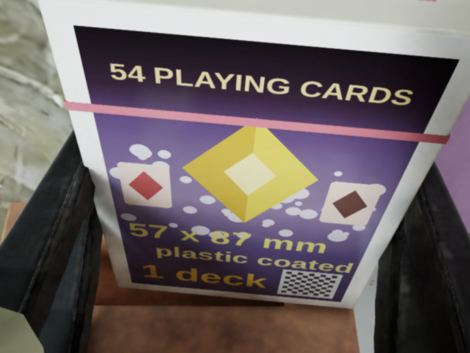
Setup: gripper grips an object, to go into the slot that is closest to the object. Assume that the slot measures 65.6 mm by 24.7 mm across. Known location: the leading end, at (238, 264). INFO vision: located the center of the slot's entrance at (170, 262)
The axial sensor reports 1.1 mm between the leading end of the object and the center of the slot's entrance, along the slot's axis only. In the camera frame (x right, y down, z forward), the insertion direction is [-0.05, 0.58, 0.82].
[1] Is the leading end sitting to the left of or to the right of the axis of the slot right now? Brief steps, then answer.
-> Leading end at (238, 264), slot at (170, 262)
Gap along the axis ≈ 1.1 mm
Pushed straight in, it lands at (237, 266)
Its miss has a component of 67.3 px right
Scale that way ≈ 3.8 px/mm
Offset = 67.3 / 3.8 = 17.7 mm
=> Right
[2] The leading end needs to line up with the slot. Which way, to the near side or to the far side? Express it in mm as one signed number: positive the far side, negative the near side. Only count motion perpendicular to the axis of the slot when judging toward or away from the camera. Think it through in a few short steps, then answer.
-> Leading end at (238, 264), slot at (170, 262)
Gap along the axis ≈ 1.1 mm
Pushed straight in, it lands at (237, 266)
Its miss has a component of 3.1 px to the near side
Scale that way ≈ 3.38 px/mm
Offset = 3.1 / 3.38 = 0.9 mm
=> +0.9
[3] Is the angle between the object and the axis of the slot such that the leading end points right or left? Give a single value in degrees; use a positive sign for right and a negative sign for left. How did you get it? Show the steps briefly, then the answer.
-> Leading end at (238, 264)
50 mm back along its center line: (251, 148)
If it were straight, that would be at (253, 143)
The difference has a component of 1.9 px left
At about 5.16 px/mm, that's 1.9 / 5.16 = 0.4 mm
Its tail end leans asin(0.4 / 50) = 0° that way
=> 0
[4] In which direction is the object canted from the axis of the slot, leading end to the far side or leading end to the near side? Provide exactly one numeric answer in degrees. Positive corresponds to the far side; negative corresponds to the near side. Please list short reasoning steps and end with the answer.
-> If it were straight, the object would be seen about 28° from end-on
It's seen about 27° from end-on
Its tail end leans 28 - 27 = 1° to the near side, so its leading end points to the far side
=> +1
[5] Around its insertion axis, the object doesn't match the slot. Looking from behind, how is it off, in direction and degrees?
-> Clockwise by 6°
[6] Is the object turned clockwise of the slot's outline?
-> Yes.
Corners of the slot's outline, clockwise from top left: (51, 220), (290, 223), (298, 306), (36, 305)
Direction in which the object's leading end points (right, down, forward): [-0.04, 0.55, 0.83]
